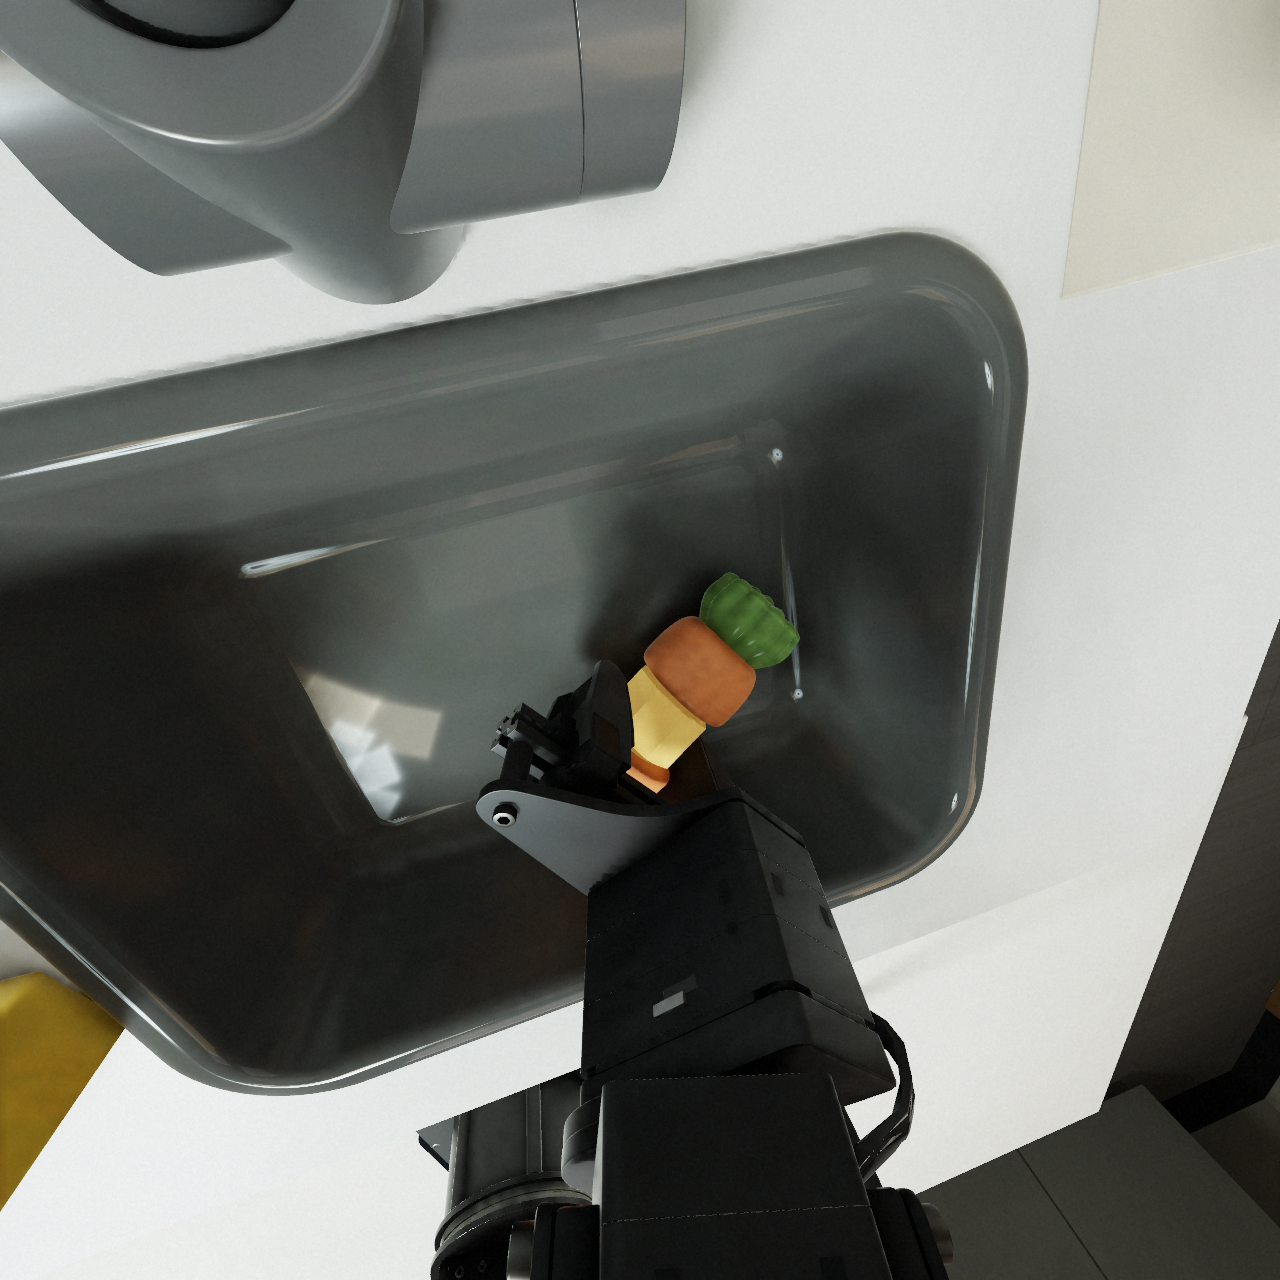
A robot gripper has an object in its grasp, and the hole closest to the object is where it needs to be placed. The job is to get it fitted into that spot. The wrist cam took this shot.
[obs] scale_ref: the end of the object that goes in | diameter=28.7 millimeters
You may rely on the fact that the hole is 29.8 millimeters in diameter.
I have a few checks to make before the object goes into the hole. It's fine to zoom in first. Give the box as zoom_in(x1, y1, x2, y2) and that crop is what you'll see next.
zoom_in(620, 650, 740, 770)
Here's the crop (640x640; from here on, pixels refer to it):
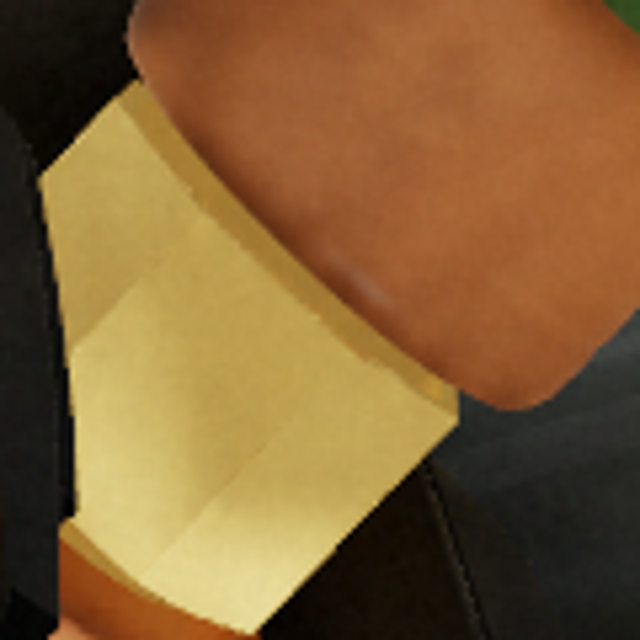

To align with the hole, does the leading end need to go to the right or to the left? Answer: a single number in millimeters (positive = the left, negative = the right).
0

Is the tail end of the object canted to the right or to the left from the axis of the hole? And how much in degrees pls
1° right

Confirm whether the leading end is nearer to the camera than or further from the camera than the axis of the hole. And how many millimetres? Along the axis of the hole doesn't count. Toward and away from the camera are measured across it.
Unclear from this view: somewhere between 8 mm nearer and 2 mm further. I'd look again from closer, or from another side.

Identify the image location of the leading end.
(291, 241)

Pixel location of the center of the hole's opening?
(316, 221)

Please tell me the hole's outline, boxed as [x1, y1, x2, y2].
[140, 58, 487, 391]

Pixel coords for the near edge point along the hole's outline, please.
(288, 250)

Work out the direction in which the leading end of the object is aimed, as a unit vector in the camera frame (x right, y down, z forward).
[0.67, -0.74, -0.12]

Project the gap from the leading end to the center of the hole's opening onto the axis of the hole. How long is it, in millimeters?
2 mm

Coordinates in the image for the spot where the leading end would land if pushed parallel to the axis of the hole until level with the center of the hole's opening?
(309, 222)
